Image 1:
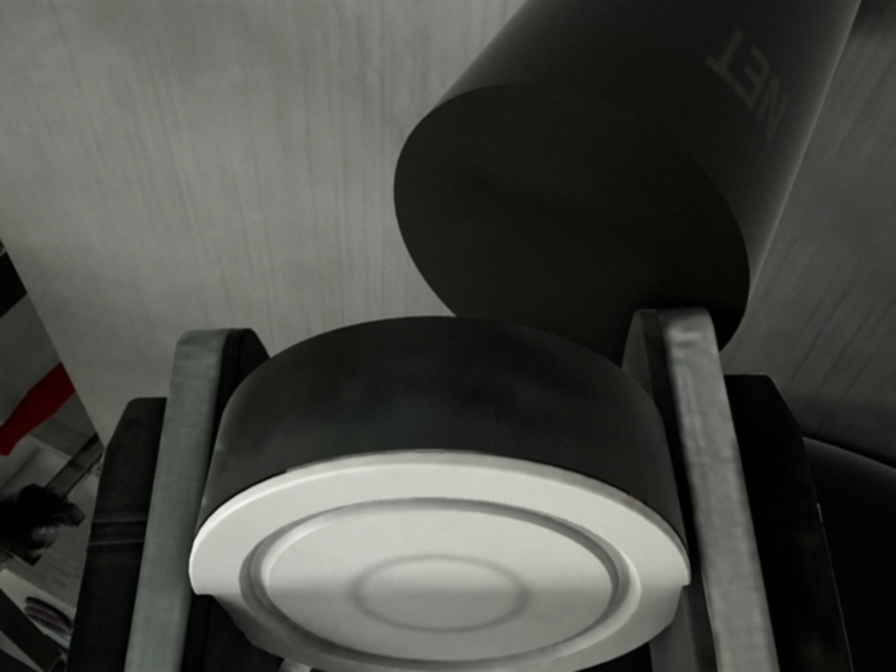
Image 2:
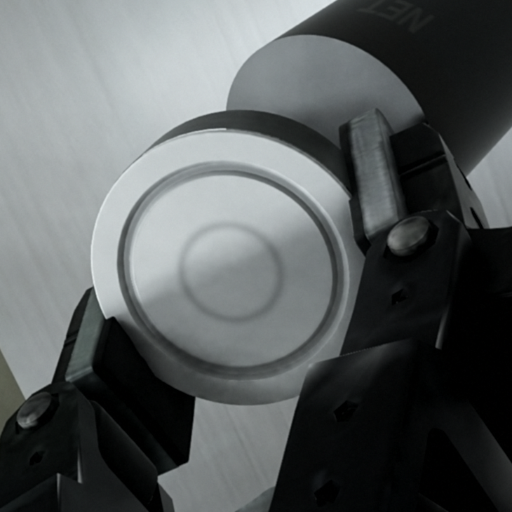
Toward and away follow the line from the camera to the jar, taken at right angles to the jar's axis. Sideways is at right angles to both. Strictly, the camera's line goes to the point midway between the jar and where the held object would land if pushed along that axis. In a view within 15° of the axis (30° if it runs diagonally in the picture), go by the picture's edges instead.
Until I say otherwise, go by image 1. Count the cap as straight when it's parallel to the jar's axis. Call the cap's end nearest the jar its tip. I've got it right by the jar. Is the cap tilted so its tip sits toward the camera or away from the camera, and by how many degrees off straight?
Tip away from the camera, 9°
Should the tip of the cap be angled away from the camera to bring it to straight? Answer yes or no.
no
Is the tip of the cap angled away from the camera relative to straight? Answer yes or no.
yes
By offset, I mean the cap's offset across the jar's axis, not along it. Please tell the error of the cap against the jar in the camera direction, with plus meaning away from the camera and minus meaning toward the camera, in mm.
+3.1 mm
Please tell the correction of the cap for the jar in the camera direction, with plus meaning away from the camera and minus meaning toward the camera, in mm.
-3.1 mm
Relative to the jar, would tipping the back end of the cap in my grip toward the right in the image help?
No
